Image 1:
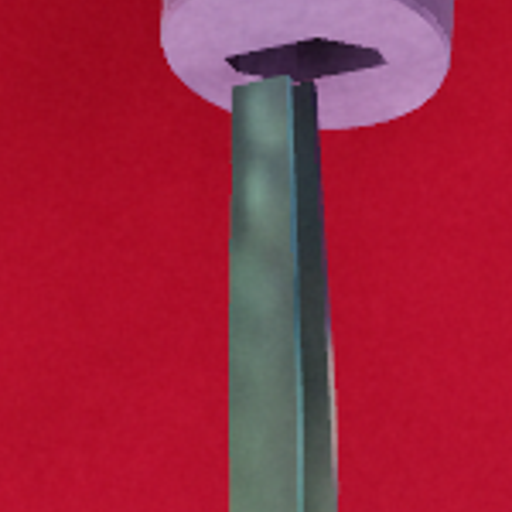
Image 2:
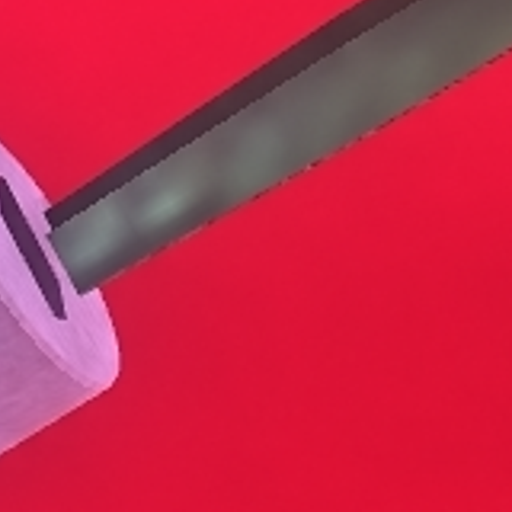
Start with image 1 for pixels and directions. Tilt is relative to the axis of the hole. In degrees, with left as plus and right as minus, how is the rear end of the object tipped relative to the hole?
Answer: -5.4°

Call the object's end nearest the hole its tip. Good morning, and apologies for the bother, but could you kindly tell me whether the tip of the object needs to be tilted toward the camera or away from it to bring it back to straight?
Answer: Away

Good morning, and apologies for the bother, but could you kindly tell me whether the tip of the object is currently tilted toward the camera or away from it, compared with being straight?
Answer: Toward

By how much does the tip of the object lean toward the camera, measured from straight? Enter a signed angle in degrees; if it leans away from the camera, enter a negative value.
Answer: 5.9°

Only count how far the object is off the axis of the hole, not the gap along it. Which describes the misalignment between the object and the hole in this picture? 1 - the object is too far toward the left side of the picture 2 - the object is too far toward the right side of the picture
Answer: 1

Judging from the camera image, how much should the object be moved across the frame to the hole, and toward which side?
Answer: 2.4 mm toward the right
